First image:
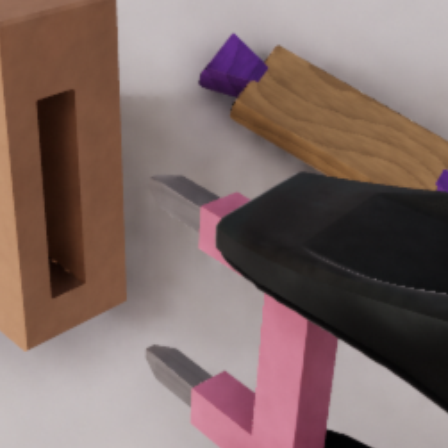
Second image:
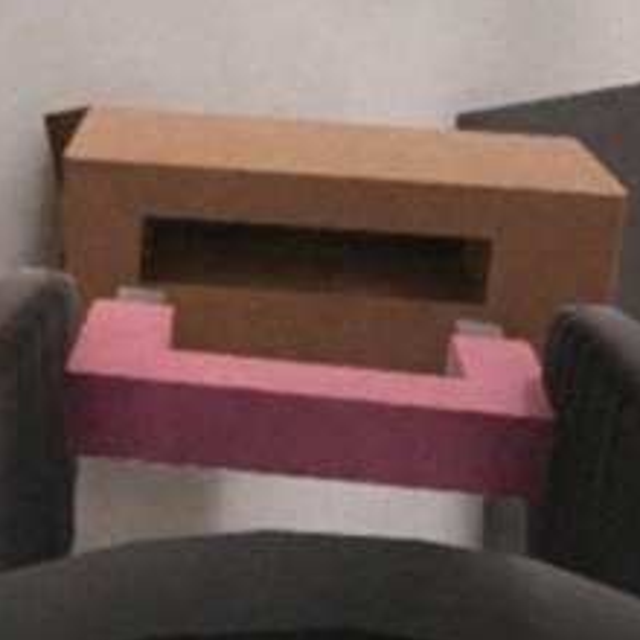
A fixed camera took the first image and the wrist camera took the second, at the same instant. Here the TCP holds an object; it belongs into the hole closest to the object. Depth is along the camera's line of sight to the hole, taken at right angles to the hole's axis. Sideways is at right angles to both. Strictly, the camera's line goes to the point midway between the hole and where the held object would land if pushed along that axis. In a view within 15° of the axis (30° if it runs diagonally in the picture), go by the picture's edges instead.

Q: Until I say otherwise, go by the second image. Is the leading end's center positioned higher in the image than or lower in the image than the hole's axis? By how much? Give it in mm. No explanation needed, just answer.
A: Higher, 1.6 mm

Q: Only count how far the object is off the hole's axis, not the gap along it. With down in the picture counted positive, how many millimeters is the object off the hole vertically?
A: -1.6 mm

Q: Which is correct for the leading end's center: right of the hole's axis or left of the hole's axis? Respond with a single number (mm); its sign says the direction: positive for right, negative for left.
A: -2.0

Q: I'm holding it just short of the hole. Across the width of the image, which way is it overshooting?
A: To the left.

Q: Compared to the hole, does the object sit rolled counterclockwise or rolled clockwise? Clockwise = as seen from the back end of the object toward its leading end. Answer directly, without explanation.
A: Clockwise

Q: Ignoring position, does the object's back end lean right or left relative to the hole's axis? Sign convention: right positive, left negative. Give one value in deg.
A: -1

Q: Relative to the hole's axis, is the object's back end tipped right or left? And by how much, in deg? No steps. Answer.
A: Left, 1 degree

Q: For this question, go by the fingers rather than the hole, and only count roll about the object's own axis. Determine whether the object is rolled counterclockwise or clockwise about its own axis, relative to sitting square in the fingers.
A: Clockwise
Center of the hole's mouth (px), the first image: (62, 198)
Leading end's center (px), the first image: (151, 269)
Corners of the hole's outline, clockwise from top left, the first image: (36, 100), (74, 88), (85, 283), (51, 299)
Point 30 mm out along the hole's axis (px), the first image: (160, 259)
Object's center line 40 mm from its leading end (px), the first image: (317, 386)
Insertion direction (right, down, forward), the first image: [-0.67, -0.34, 0.66]
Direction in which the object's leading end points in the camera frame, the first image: [-0.65, -0.36, 0.67]
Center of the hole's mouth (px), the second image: (315, 260)
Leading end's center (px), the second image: (306, 315)
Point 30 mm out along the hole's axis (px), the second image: (324, 331)
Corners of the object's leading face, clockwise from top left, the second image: (132, 284), (483, 319), (479, 345), (130, 310)
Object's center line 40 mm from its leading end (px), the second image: (310, 437)
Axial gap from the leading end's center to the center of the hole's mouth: 29.0 mm
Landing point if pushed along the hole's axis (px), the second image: (299, 248)
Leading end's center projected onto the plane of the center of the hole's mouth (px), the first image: (57, 209)
